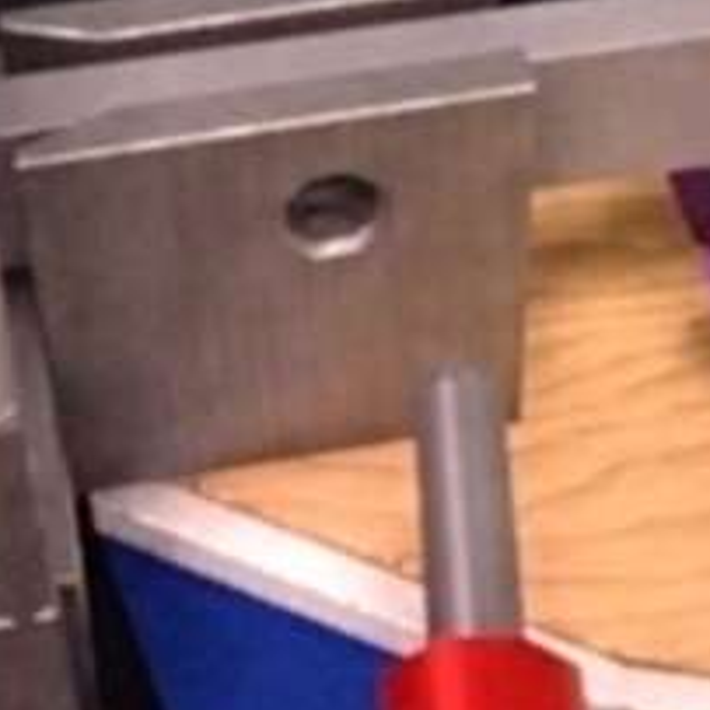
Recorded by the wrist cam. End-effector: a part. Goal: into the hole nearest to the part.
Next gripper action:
Swing the part's tail end 9° to the right, pivoting on its leading end. Move the part 7.2 mm to the left and 1.1 mm away from the viewer. Then slide it straight in.
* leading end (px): [455, 364]
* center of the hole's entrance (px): [335, 214]
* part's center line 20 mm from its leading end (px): [469, 549]
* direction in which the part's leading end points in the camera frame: [-0.01, -0.71, 0.70]
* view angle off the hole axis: 47°
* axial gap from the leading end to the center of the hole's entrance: 22.7 mm
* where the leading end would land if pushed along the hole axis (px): [404, 188]
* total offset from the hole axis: 7.3 mm
